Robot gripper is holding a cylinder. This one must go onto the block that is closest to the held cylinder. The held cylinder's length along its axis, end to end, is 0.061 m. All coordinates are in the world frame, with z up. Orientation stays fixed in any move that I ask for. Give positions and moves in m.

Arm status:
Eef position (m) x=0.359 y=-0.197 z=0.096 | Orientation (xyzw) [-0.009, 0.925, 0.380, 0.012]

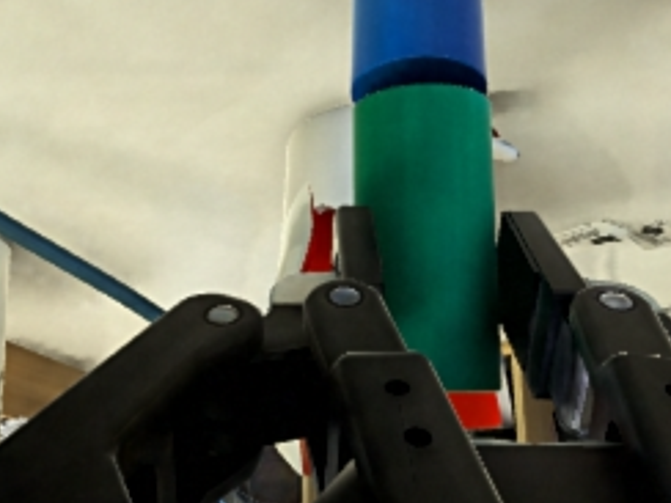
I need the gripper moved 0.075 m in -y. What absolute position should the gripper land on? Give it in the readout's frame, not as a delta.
x=0.359 y=-0.272 z=0.096
